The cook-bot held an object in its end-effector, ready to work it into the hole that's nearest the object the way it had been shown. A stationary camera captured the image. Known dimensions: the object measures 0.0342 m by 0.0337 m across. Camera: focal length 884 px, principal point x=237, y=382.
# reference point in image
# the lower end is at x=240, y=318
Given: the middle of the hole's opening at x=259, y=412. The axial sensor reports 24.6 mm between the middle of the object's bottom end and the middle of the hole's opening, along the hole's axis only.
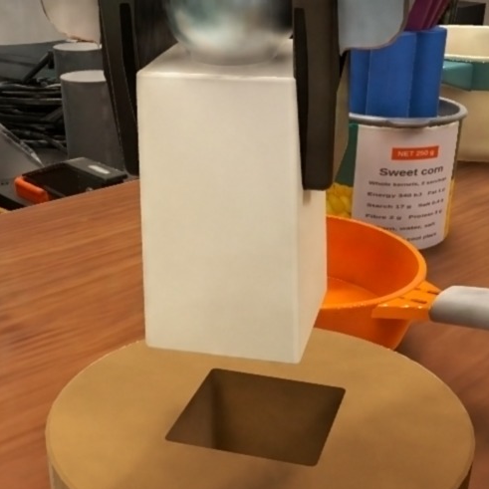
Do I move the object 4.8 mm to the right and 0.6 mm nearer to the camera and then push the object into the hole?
No. Tilt the object's back end 4° further from the camera, pivoting on its lower end. Turn it 2° clockwise, as seen from its back end. Then make that move, and push it straight in.

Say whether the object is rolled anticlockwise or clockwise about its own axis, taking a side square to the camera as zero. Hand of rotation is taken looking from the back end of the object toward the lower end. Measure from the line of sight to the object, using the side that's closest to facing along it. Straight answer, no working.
Clockwise
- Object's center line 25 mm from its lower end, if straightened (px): x=242, y=210
